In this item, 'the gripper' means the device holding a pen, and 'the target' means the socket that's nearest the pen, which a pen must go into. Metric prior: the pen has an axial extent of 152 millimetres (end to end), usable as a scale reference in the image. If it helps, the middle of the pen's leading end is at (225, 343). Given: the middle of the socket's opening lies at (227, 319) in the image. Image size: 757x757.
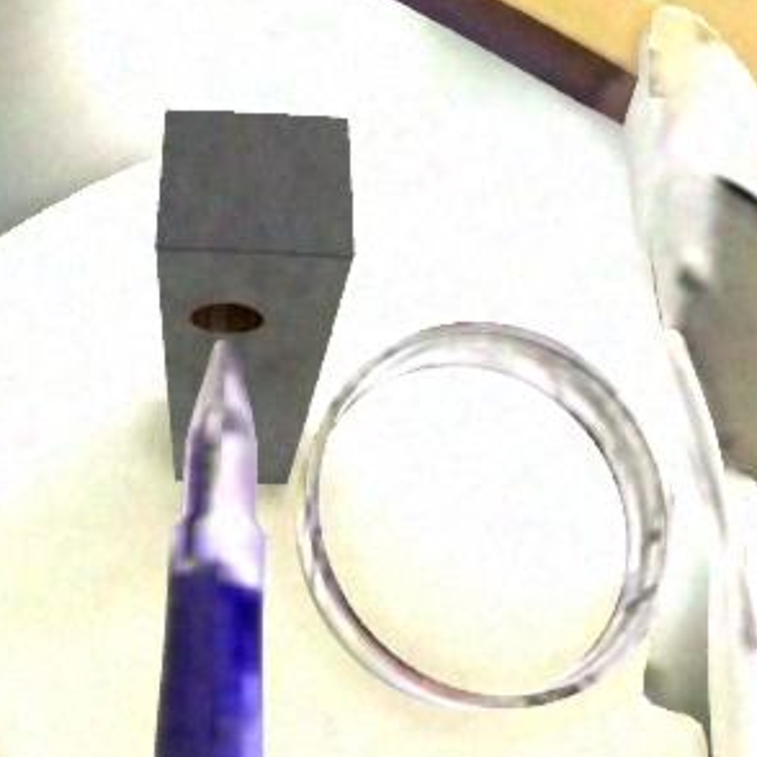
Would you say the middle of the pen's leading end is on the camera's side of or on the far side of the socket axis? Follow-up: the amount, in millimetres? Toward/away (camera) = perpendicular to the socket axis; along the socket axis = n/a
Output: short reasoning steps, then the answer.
Leading end at (225, 343), socket at (227, 319)
Gap along the axis ≈ 5.3 mm
Pushed straight in, it lands at (226, 308)
Its miss has a component of 10.7 px towards the camera
Scale that way ≈ 3.38 px/mm
Offset = 10.7 / 3.38 = 3.2 mm
Answer: camera's side, 3.2 mm
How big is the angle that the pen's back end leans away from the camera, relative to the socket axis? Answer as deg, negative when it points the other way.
0
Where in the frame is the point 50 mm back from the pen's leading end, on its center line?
(212, 728)
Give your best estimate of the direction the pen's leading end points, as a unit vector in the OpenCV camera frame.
[0.03, -0.97, 0.25]
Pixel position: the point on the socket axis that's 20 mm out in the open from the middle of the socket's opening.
(222, 455)
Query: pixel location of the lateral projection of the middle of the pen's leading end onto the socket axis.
(225, 354)
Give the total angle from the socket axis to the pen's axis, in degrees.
0°
